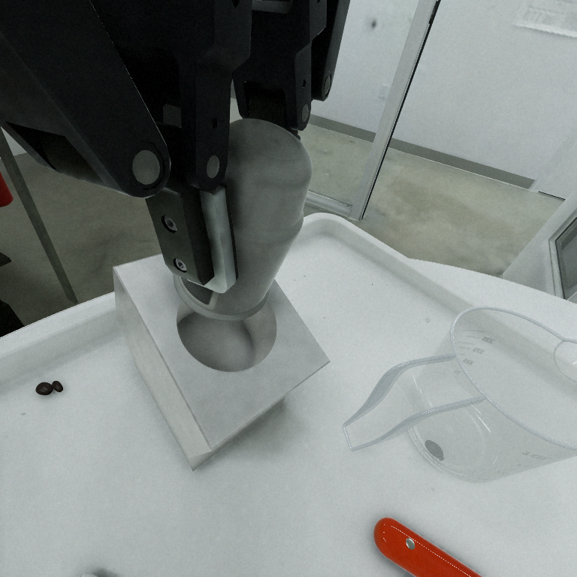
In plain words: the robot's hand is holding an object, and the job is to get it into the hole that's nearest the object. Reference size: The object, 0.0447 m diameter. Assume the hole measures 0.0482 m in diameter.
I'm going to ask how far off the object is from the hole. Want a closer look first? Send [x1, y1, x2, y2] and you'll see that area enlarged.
[80, 30, 430, 380]
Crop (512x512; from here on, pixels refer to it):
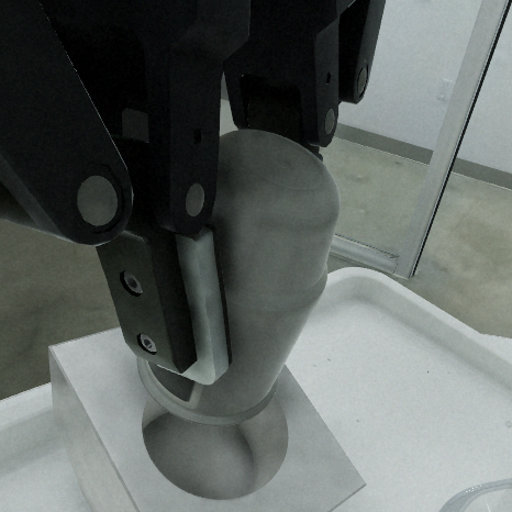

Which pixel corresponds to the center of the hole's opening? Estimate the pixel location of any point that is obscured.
(220, 425)

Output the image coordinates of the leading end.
(210, 367)

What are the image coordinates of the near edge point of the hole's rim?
(185, 491)

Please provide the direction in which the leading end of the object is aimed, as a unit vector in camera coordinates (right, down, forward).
[-0.36, 0.55, 0.76]

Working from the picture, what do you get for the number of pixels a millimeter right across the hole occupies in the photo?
3.1

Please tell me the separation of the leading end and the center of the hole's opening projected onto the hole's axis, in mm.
9.3

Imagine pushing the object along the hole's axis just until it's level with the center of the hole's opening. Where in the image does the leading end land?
(203, 381)

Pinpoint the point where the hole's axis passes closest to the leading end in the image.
(227, 413)

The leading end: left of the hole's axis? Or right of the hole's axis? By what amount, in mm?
11.9 mm left

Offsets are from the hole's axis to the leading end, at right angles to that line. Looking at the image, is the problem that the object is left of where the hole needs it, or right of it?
It's left of it.

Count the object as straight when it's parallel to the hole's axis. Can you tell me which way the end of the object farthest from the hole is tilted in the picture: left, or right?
Left

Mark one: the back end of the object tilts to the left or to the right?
left

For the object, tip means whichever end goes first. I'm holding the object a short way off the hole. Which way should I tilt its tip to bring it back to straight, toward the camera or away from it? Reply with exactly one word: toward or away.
away

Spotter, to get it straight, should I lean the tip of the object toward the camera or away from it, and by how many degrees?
Away from the camera, 2°

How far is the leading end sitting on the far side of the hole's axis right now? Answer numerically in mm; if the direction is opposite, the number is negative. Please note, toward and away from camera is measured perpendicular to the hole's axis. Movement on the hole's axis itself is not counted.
12.1

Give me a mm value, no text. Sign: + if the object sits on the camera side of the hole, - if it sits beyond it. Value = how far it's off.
-12.1
